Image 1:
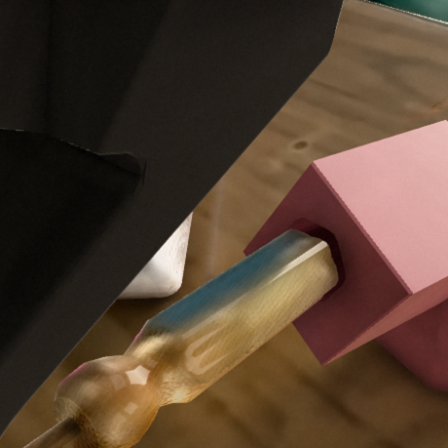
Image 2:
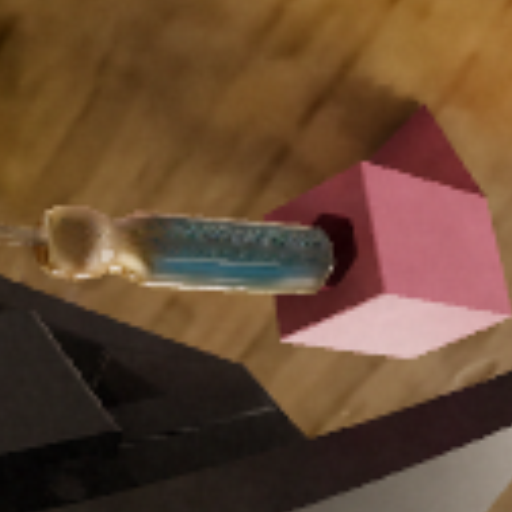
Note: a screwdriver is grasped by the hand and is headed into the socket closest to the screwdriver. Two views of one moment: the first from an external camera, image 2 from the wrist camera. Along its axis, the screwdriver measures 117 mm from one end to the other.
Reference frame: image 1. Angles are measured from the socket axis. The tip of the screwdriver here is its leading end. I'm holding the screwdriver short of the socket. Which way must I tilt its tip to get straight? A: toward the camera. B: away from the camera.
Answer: A
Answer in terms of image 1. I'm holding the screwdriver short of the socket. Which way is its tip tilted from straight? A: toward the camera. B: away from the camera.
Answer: B
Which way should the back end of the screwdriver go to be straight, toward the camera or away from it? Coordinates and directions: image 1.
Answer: Away from the camera, by 6°.
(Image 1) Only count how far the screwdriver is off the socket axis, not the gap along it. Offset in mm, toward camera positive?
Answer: 2 mm
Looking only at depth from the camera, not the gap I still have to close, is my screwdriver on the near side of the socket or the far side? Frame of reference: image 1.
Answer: It's on the near side.
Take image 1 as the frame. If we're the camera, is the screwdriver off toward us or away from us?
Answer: toward us
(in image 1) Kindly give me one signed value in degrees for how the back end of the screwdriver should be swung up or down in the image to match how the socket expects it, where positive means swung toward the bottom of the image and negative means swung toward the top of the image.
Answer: -9°
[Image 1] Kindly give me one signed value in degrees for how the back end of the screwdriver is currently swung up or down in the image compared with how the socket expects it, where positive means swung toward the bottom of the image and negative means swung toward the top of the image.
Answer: +9°
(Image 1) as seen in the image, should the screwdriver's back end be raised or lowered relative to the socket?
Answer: it should be raised.
